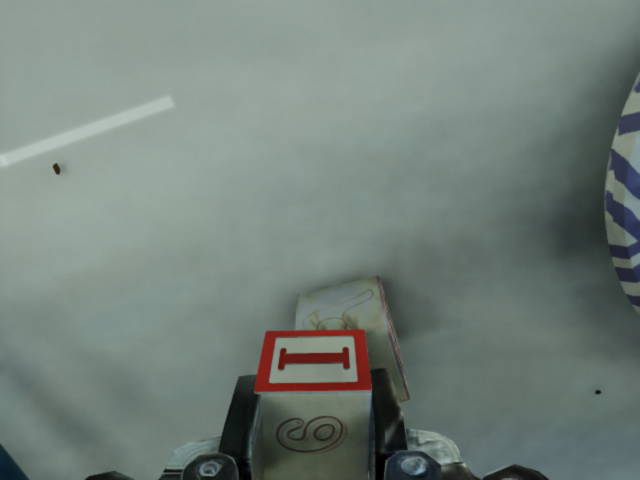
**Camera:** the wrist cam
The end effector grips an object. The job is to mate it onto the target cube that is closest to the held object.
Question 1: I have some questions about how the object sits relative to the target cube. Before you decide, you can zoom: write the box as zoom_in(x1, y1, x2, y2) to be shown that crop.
zoom_in(120, 110, 490, 480)
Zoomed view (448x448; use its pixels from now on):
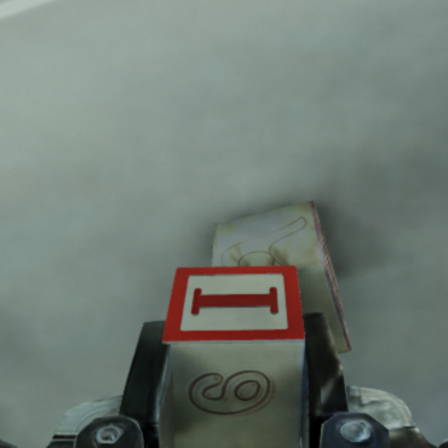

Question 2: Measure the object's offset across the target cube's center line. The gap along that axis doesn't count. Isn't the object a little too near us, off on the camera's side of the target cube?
Yes

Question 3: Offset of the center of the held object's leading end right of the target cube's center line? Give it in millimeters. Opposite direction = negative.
-11.9

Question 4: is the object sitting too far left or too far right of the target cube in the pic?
too far left

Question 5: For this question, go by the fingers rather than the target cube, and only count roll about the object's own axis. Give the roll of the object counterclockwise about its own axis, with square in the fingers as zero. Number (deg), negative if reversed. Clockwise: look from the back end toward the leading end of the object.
-2

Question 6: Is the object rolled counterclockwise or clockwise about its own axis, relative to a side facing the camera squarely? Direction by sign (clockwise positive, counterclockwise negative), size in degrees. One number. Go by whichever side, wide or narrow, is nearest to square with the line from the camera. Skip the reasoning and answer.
-1

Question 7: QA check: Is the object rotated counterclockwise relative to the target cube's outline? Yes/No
No

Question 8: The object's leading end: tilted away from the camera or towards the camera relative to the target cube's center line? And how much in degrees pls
Away, 5°

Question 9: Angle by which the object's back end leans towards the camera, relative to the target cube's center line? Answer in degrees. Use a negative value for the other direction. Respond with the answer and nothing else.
5
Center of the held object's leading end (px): (236, 317)
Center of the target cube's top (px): (283, 322)
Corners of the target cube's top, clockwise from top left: (209, 290), (326, 262), (352, 352), (243, 377)
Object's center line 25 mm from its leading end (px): (235, 385)
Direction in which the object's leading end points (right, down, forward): [0.00, -0.37, 0.93]
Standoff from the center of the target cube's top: 2.4 mm
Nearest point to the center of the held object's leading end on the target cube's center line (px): (283, 328)
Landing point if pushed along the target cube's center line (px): (236, 311)
